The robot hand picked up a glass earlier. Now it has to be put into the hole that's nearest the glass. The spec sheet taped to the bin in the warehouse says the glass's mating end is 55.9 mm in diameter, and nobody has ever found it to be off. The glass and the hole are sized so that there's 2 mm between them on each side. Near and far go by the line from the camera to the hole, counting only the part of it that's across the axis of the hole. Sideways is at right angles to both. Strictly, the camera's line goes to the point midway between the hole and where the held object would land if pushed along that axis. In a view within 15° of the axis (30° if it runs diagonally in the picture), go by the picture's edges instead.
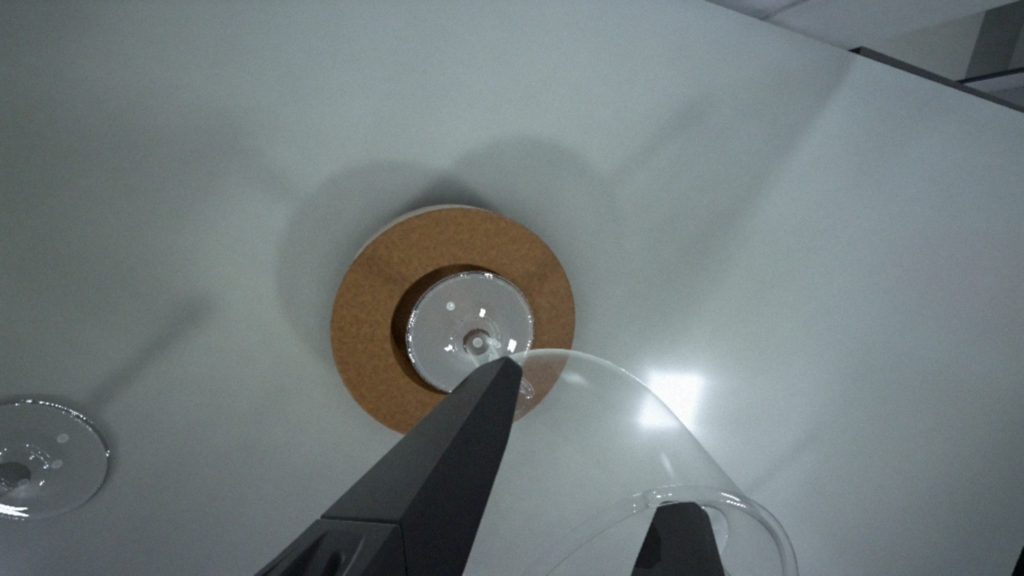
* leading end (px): (472, 333)
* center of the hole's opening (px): (461, 331)
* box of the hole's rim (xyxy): [389, 263, 527, 395]
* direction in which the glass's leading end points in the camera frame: [-0.26, -0.22, 0.94]
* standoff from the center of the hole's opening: 0.7 mm
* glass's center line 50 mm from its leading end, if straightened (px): (497, 382)
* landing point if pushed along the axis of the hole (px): (471, 333)
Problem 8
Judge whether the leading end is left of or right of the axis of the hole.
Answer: right
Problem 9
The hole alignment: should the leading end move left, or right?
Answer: left
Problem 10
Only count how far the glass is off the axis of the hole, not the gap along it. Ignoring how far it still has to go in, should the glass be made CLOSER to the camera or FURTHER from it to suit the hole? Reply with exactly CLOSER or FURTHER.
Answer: CLOSER
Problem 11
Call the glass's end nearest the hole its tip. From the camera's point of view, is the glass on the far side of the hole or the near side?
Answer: The far side
